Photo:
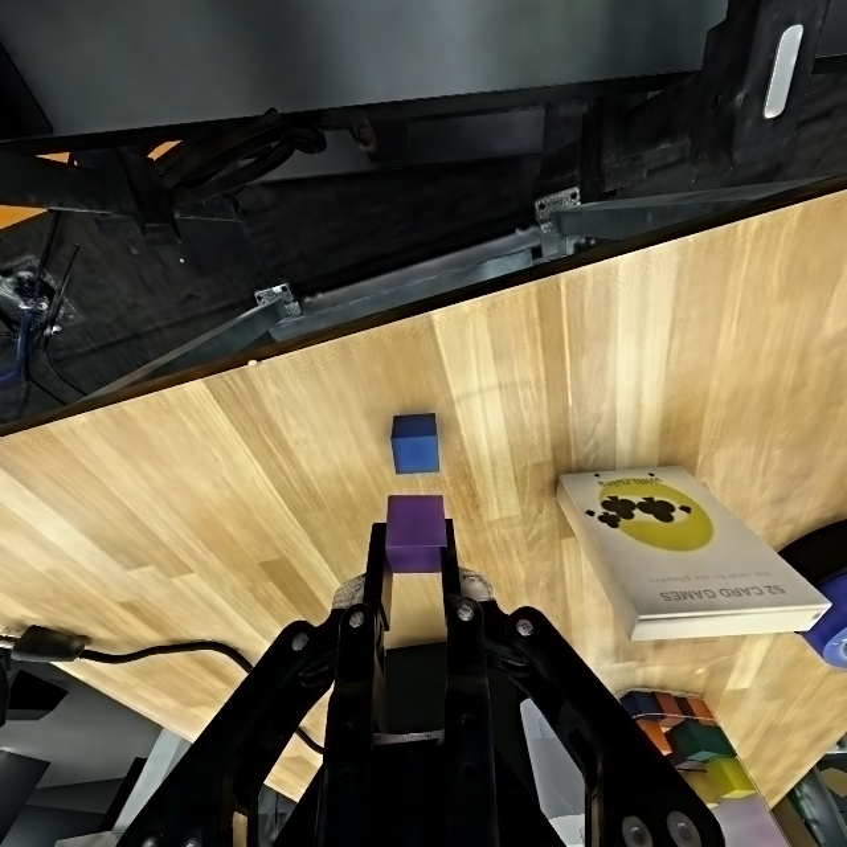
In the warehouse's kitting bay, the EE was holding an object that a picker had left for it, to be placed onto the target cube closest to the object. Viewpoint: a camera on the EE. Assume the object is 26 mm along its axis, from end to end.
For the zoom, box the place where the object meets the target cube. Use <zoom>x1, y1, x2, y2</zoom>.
<zoom>310, 420, 490, 600</zoom>
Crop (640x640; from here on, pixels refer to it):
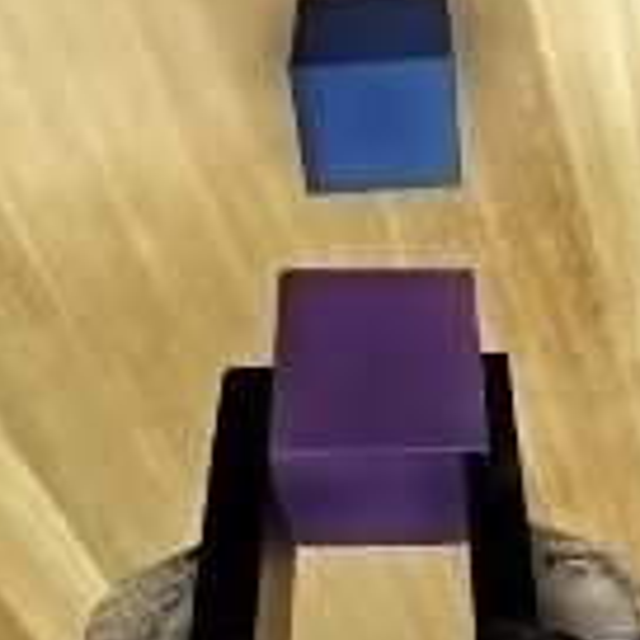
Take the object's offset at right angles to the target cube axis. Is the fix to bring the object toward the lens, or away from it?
Toward the lens, 8.7 mm.
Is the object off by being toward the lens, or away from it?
Away from the lens, 8.7 mm.
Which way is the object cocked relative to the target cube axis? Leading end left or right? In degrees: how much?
left, 1°
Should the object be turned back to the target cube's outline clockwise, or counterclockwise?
counterclockwise
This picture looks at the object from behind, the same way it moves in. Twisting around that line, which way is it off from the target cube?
Clockwise.
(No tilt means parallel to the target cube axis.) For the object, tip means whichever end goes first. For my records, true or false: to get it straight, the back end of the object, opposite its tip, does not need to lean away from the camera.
True
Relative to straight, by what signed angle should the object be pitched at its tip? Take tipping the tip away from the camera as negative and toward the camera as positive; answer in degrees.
-12°
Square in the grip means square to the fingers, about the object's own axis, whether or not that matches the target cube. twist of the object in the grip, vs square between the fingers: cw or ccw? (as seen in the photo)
cw
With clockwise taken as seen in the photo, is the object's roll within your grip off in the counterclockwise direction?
No
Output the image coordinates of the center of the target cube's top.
[378, 129]
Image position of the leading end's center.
[375, 321]
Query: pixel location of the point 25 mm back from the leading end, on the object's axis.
[377, 498]
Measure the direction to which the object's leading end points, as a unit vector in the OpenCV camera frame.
[-0.03, -0.68, 0.73]
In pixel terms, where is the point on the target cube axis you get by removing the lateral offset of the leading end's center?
[377, 274]
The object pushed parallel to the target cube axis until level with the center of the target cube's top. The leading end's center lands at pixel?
[376, 173]
